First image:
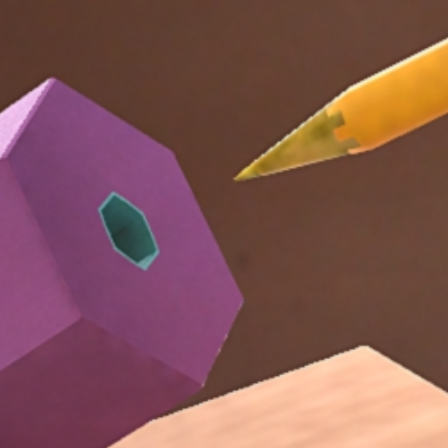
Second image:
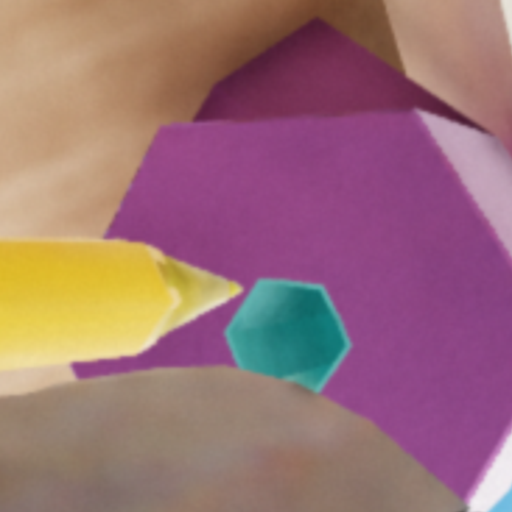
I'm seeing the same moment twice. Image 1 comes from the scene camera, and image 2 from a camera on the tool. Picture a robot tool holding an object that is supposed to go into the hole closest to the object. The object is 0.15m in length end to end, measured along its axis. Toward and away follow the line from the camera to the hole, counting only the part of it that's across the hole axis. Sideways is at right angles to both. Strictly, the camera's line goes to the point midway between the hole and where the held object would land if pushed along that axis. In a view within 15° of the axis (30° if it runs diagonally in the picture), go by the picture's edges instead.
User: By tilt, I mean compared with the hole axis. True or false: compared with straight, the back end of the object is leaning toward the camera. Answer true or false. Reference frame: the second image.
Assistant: false
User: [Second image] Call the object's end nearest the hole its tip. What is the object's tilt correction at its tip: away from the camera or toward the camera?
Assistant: The tip needs 8° away from the camera.
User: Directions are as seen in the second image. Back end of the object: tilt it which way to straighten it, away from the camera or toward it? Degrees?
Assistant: Toward the camera, 8°
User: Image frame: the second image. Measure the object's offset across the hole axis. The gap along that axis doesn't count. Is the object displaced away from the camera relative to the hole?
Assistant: No
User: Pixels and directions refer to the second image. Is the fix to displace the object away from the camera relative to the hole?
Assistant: Yes
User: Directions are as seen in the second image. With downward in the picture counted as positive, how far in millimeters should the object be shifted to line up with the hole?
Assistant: +4.7 mm
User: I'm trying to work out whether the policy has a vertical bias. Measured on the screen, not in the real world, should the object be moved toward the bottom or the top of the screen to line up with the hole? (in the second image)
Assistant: Bottom
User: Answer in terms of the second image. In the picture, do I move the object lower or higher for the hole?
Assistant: Move it lower in the picture.
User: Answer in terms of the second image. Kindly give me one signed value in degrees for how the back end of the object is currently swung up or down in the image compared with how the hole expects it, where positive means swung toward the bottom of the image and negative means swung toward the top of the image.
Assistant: -2°
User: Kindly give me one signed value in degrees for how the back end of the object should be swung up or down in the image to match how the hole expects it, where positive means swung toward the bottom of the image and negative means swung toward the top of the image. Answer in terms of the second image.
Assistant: +2°
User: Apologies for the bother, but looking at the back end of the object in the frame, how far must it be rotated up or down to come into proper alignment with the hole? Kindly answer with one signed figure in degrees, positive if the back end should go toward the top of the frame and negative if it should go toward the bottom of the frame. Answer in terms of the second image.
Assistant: -2°
